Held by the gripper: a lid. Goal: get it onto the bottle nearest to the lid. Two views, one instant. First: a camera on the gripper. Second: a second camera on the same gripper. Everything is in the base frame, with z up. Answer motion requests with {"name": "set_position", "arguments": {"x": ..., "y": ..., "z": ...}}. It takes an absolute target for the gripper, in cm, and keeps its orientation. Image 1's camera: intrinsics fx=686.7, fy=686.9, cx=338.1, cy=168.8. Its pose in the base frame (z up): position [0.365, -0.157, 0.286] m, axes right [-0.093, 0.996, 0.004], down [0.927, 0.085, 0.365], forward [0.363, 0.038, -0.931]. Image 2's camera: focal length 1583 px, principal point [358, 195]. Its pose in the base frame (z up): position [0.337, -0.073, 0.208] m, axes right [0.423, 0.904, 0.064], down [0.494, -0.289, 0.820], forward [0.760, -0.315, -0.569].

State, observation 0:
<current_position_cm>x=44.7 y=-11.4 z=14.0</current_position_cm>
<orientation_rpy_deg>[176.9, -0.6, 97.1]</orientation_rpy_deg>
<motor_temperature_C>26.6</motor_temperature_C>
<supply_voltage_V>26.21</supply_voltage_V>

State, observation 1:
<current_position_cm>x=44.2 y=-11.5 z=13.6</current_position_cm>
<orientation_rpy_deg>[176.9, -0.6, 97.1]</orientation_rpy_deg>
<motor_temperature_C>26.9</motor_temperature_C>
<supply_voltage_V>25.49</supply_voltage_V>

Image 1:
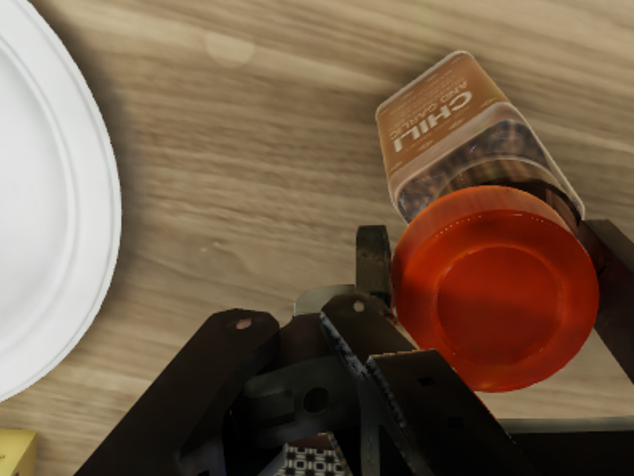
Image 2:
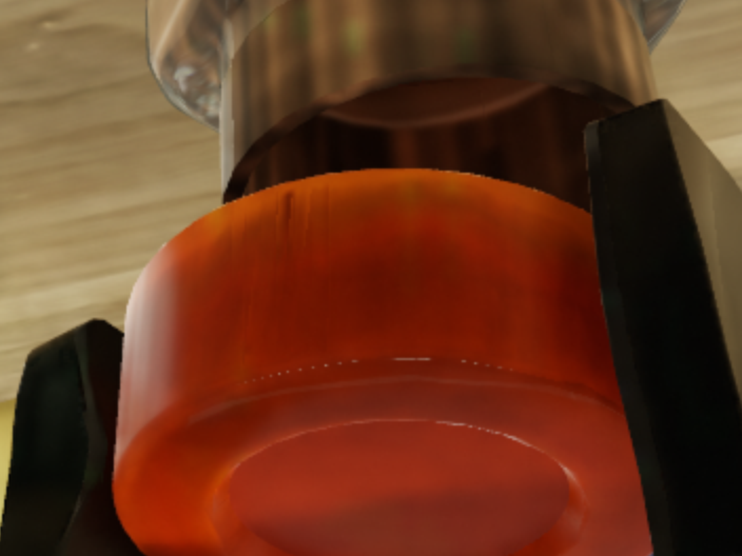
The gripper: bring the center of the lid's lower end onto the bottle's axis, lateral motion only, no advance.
{"name": "set_position", "arguments": {"x": 43.8, "y": -10.8, "z": 13.6}}

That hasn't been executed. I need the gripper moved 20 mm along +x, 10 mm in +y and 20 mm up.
{"name": "set_position", "arguments": {"x": 46.2, "y": -10.5, "z": 15.6}}
